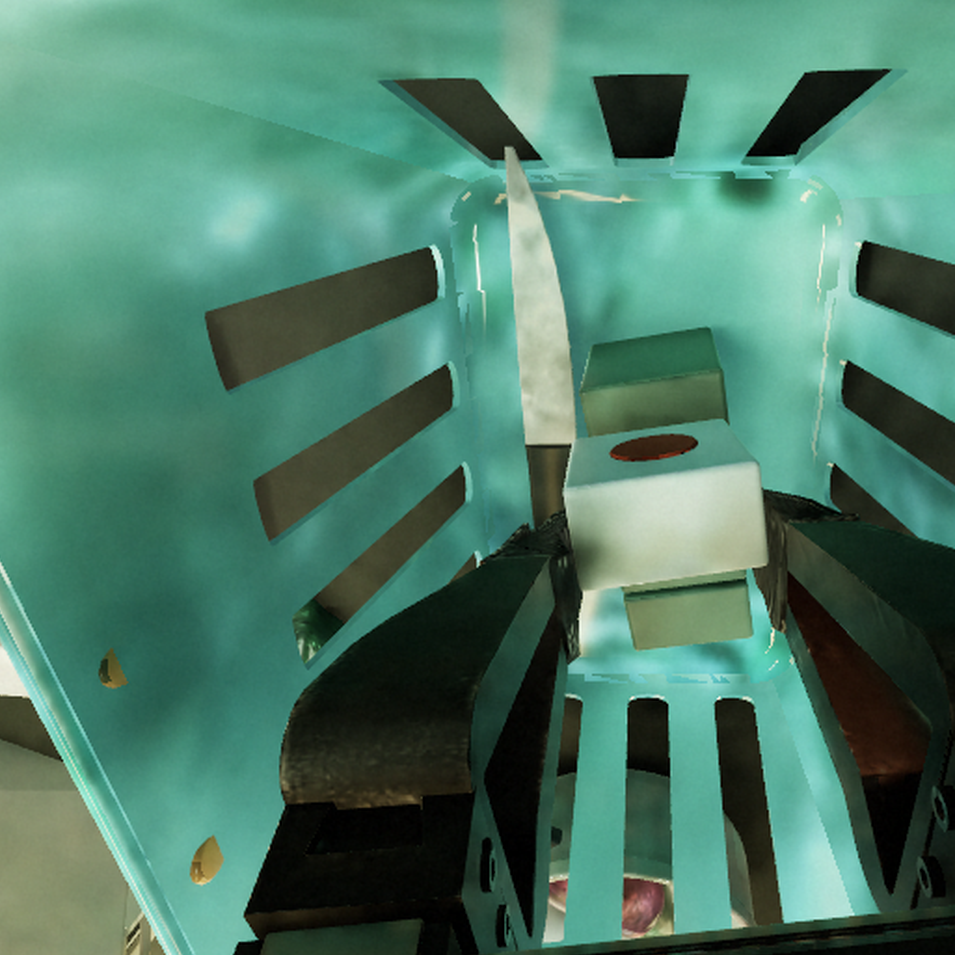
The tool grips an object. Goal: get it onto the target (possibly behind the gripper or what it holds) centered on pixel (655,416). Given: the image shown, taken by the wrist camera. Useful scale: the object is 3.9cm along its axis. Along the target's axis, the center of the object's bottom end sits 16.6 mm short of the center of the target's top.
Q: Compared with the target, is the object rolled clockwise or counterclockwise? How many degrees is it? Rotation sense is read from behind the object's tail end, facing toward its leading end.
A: Clockwise, 2°

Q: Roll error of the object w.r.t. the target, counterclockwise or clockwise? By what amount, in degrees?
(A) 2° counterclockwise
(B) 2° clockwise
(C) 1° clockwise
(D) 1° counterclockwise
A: B

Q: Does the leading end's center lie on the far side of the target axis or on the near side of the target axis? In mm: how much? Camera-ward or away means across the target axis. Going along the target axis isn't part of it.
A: Far side, 6.5 mm

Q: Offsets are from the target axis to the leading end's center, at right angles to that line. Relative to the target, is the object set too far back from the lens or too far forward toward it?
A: Too far back from the lens, 6.5 mm.

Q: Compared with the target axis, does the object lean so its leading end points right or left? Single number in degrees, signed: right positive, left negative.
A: -4

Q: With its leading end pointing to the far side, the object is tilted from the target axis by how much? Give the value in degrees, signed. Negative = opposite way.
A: +11

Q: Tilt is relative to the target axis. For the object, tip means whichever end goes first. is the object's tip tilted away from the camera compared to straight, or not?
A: yes
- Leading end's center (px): [653, 470]
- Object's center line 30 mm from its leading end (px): [664, 512]
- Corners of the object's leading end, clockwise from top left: [571, 438], [724, 416], [733, 500], [585, 521]
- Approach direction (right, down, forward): [0.03, -0.45, 0.89]
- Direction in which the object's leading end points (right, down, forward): [-0.03, -0.27, 0.96]
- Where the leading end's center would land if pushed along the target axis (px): [653, 440]
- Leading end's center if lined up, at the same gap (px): [656, 444]
